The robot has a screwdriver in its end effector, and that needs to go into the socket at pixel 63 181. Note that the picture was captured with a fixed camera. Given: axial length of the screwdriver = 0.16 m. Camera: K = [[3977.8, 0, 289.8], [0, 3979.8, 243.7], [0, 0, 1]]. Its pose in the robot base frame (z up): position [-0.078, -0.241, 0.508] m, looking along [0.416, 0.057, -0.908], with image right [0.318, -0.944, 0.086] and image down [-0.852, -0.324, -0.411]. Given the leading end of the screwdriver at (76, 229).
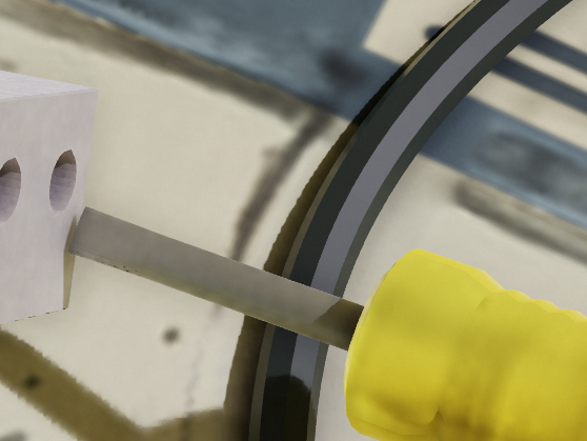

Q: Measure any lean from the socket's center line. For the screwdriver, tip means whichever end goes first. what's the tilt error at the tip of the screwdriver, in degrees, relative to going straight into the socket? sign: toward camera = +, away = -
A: -4°

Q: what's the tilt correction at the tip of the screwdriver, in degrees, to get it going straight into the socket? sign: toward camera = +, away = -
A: +4°

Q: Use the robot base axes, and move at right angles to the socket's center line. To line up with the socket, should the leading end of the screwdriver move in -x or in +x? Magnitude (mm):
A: 3 mm +x

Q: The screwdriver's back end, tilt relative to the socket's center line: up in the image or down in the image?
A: Down

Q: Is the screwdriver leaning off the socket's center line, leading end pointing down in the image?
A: No

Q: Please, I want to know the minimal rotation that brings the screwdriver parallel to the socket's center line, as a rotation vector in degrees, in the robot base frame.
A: [0, 3, 8]

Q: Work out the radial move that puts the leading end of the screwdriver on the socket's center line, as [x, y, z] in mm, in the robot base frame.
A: [3.0, 2.2, 6.7]

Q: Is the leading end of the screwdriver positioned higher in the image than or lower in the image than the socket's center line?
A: Lower

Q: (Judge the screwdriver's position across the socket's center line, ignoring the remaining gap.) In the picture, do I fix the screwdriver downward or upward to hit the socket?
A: Fix it upward in the picture.

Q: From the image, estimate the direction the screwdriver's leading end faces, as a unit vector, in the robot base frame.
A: [0.14, 0.94, -0.30]

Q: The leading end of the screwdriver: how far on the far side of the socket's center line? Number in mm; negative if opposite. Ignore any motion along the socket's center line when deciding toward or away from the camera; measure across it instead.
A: 5

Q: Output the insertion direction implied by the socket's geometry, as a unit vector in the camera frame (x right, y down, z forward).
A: [-0.93, -0.18, 0.33]

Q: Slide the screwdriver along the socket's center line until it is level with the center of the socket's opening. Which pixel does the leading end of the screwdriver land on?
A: (68, 227)

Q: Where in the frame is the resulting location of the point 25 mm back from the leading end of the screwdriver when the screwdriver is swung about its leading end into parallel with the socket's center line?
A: (250, 264)
